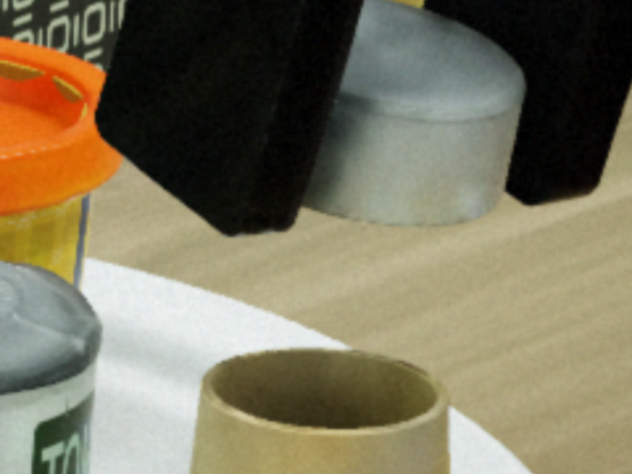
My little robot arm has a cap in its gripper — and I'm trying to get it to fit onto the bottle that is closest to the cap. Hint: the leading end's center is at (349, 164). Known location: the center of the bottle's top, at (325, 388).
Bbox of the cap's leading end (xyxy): [197, 97, 501, 234]
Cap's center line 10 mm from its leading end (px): (375, 63)
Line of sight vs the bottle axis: 69.6°
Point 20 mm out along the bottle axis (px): (339, 175)
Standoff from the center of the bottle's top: 18.1 mm
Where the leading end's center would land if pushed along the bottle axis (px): (336, 355)
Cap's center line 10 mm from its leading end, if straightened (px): (356, 57)
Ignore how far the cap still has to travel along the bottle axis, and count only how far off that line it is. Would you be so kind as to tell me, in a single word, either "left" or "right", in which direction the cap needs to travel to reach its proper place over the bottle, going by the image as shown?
left
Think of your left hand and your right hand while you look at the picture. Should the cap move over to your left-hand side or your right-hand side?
It should move over to the left-hand side.
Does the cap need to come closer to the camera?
Yes.
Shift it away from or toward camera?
Toward
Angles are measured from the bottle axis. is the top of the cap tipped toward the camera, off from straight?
yes
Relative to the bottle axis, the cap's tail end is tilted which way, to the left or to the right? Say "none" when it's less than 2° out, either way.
Right
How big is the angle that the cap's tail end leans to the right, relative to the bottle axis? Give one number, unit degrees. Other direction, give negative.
9.6
